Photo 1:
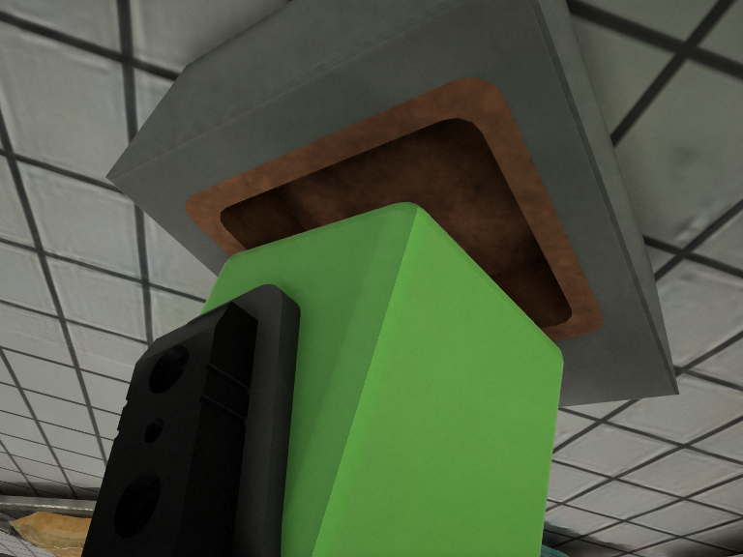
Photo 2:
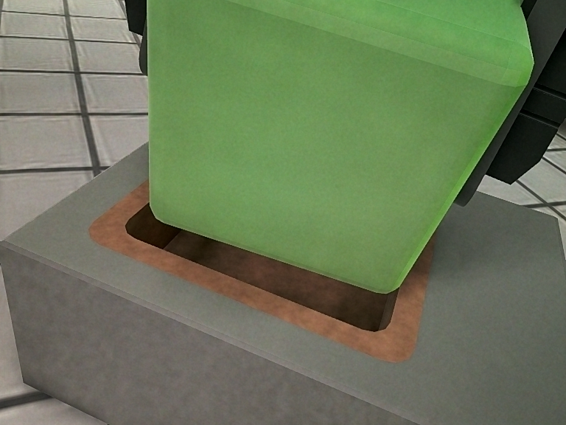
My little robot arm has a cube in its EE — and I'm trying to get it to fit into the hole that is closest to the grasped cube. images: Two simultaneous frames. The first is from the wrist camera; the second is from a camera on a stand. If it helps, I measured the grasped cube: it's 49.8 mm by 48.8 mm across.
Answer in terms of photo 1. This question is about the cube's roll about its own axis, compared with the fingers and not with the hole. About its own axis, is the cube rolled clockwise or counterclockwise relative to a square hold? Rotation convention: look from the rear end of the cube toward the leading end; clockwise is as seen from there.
Counterclockwise

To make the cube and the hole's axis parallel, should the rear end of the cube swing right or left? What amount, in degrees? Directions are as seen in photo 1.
Right, 6°

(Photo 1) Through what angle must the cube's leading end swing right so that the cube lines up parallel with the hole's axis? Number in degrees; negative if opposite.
-6

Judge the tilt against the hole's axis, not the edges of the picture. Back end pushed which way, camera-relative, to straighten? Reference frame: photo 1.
Toward the camera.

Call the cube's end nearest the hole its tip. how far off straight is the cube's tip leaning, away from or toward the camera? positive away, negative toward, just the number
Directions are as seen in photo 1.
-10°

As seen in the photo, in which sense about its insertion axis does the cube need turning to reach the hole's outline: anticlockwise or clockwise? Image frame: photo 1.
clockwise

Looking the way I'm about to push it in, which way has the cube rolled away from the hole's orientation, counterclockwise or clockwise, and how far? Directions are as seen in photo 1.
Counterclockwise, 8°.
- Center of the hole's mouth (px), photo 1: x=399, y=269
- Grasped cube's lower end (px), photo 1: x=394, y=298
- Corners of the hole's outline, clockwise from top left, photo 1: x=210, y=213, x=470, y=109, x=577, y=321, x=359, y=361
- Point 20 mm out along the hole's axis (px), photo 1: x=385, y=353
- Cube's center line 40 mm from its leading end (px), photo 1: x=329, y=514
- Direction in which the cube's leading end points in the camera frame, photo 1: [0.28, -0.84, 0.47]
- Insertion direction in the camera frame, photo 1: [0.16, -0.76, 0.63]
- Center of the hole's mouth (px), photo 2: x=291, y=210
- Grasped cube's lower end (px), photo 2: x=296, y=182
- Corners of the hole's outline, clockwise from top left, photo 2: x=115, y=230, x=232, y=130, x=423, y=195, x=386, y=339
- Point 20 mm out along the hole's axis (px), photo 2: x=309, y=132
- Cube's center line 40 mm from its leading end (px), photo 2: x=346, y=9
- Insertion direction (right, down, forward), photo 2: [-0.18, 0.80, 0.57]
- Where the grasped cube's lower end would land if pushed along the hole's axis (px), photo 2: x=290, y=210
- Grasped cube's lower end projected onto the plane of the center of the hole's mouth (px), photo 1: x=399, y=268

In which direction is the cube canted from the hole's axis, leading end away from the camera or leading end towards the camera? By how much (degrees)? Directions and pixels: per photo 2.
Away, 12°

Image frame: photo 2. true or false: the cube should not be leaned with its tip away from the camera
true
